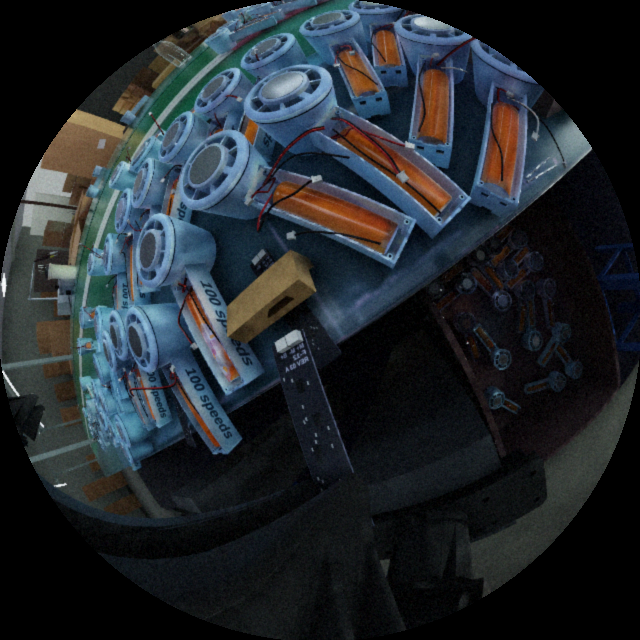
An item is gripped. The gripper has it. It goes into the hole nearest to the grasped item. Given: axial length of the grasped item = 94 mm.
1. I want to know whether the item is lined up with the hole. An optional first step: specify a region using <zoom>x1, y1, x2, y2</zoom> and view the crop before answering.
<zoom>100, 200, 420, 520</zoom>
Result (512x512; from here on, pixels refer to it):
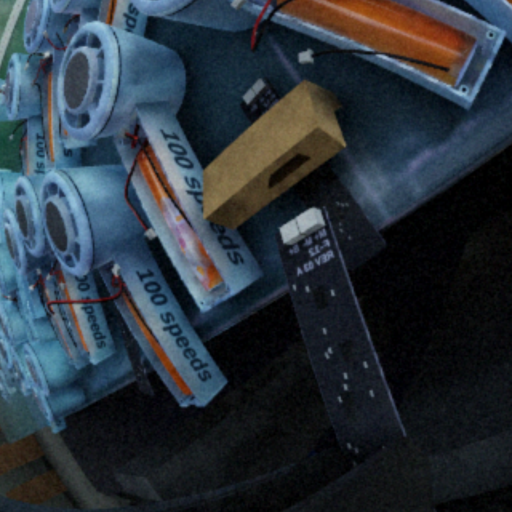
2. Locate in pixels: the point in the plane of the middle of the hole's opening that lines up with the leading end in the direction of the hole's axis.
(282, 159)
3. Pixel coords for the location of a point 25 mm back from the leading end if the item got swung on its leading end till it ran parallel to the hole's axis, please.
(312, 299)
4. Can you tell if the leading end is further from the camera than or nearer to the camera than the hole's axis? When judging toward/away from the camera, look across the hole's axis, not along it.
nearer
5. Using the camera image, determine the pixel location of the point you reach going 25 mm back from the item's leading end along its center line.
(318, 301)
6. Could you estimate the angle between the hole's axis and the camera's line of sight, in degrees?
49°
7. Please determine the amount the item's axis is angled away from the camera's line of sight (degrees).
66°
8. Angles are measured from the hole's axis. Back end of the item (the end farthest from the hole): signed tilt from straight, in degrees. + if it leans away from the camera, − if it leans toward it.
8°
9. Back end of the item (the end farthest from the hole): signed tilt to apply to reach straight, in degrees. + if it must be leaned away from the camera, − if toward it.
-8°
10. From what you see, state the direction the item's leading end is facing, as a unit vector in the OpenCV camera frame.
[-0.32, -0.84, 0.43]
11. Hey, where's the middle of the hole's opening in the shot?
(284, 171)
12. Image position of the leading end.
(294, 219)
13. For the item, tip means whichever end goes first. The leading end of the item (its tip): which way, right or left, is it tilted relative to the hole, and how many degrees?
Left, 4°
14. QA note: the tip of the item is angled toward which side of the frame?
Left
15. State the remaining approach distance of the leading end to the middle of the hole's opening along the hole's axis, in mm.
23.9 mm
